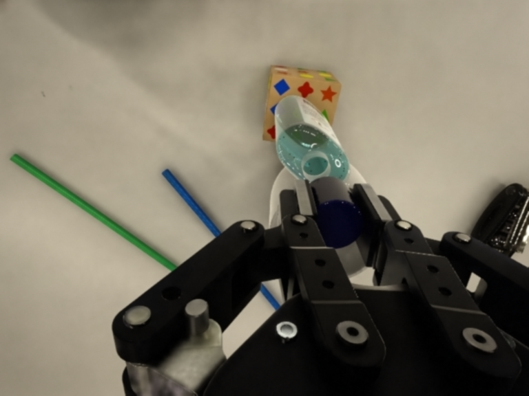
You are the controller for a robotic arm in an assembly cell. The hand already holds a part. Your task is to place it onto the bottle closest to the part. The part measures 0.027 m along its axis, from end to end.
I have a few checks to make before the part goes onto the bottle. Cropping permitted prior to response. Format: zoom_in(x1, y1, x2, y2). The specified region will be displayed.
zoom_in(260, 110, 380, 230)
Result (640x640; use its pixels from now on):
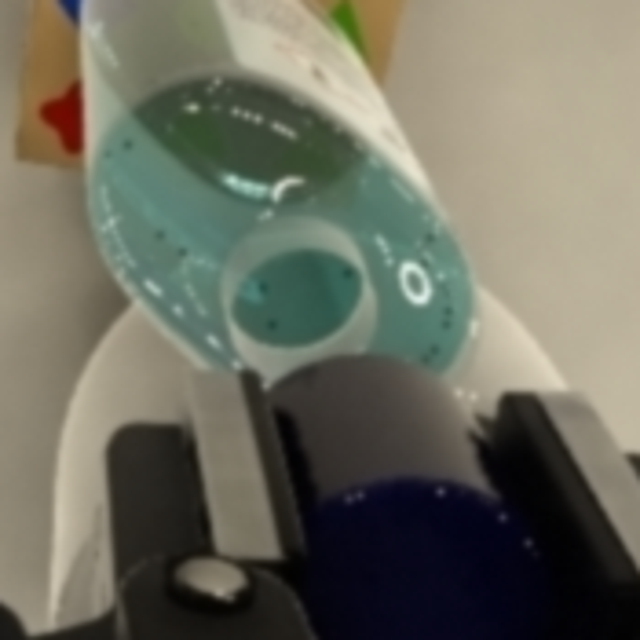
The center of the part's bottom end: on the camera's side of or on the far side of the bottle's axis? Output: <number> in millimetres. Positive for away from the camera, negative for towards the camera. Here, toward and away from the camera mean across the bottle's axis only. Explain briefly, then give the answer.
Leading end at (352, 469), bottle at (294, 284)
Gap along the axis ≈ 32.3 mm
Pushed straight on, it lands at (309, 333)
Its miss has a component of 51.8 px away from the camera
Scale that way ≈ 8.56 px/mm
Offset = 51.8 / 8.56 = 6.1 mm
Final answer: 6.1
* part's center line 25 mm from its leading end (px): (400, 609)
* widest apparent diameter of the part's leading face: 261 px
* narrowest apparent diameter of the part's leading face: 226 px
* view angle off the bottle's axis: 23 degrees
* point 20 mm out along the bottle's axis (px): (318, 359)
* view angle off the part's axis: 28 degrees
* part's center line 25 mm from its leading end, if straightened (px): (396, 610)
